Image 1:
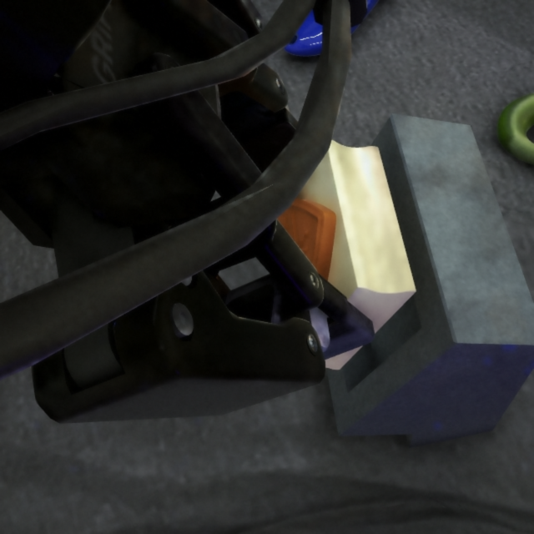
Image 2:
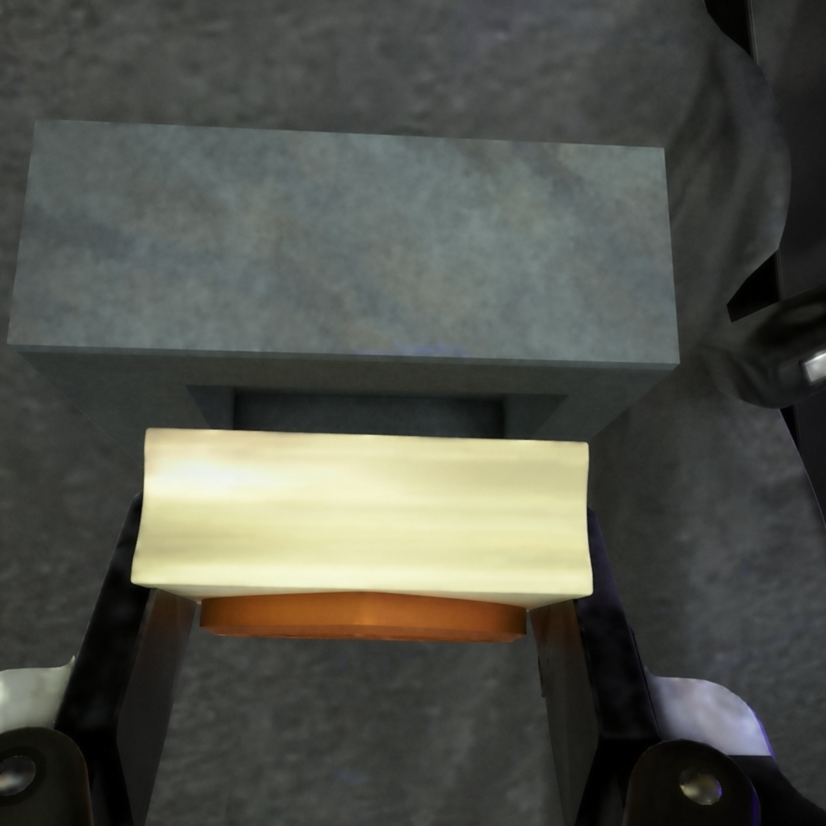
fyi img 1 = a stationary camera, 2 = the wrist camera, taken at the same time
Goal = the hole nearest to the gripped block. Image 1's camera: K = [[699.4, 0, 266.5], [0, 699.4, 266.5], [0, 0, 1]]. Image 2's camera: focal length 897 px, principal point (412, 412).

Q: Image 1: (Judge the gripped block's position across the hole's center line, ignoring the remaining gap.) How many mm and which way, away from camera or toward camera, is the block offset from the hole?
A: 13.7 mm toward the camera.

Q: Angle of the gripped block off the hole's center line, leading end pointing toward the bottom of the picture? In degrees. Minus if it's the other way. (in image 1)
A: 1

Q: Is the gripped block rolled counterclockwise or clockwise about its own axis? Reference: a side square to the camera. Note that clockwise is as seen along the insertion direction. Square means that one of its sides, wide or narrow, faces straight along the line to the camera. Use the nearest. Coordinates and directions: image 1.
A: Counterclockwise

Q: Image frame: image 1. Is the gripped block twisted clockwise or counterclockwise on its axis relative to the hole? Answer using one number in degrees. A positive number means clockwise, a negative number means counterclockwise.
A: -1

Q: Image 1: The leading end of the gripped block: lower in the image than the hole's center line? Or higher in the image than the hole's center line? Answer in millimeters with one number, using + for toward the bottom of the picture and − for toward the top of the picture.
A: -9.6

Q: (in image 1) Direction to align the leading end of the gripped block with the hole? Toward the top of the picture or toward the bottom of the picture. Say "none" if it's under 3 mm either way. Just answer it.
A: Down

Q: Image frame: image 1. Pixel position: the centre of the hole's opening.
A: (365, 291)

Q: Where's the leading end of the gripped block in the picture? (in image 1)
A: (358, 261)

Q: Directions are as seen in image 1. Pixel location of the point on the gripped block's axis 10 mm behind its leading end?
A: (329, 259)

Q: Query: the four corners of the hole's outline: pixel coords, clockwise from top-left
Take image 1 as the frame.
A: (384, 183), (421, 327), (347, 393), (322, 264)

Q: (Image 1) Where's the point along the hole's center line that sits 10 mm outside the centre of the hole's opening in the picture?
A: (338, 290)

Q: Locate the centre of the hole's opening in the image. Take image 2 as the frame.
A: (373, 433)

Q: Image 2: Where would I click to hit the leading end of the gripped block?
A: (368, 476)

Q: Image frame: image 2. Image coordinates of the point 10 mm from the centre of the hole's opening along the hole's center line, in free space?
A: (372, 494)

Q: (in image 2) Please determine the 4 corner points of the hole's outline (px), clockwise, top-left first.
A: (184, 384), (569, 394), (504, 467), (231, 462)

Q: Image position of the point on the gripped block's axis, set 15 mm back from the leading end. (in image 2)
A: (365, 583)

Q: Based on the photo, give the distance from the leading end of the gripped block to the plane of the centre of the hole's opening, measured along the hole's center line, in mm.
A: 10.2

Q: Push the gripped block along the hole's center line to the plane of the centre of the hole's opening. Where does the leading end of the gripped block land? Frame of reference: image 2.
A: (370, 407)

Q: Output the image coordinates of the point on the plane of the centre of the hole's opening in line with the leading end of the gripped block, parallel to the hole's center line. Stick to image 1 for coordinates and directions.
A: (387, 263)

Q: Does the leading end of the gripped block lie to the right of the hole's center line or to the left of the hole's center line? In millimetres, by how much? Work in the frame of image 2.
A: 0.6 mm left

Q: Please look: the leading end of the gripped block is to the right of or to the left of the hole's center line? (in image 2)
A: Left
